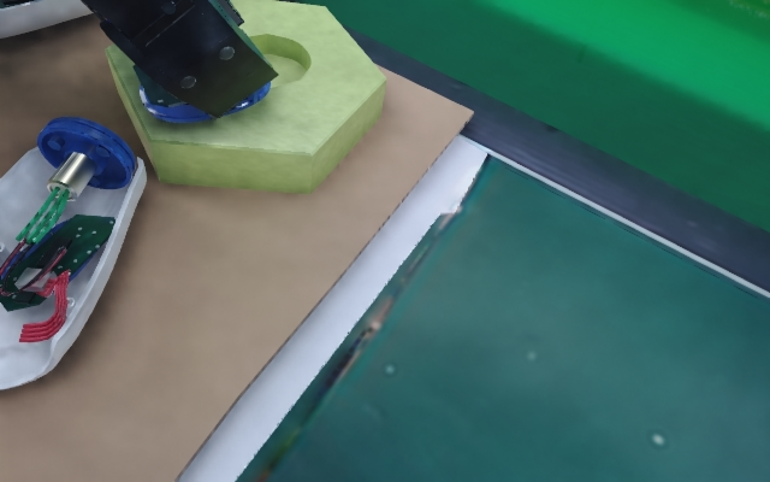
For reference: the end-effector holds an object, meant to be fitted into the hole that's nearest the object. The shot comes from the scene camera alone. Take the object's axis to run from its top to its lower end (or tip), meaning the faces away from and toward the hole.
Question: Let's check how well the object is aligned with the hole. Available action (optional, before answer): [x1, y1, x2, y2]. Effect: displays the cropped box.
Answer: [0, 0, 360, 360]
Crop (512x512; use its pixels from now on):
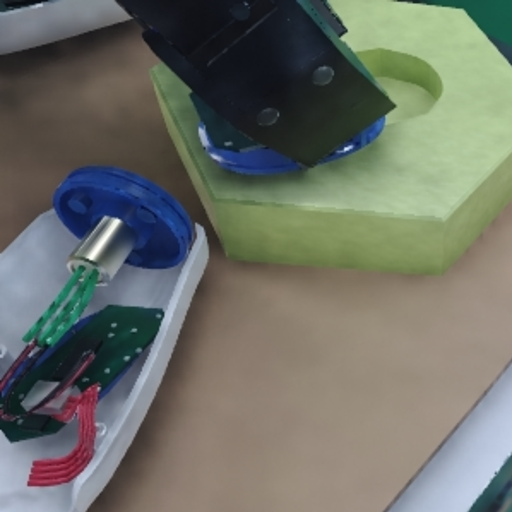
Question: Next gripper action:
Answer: Move the object 16.7 mm right and 19.7 mm away from the camera. Then push it straight in.
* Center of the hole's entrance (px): [355, 89]
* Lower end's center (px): [298, 133]
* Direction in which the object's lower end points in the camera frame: [-0.13, 0.59, 0.79]
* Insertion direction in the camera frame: [-0.14, 0.59, 0.80]
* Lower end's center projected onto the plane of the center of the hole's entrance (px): [298, 137]
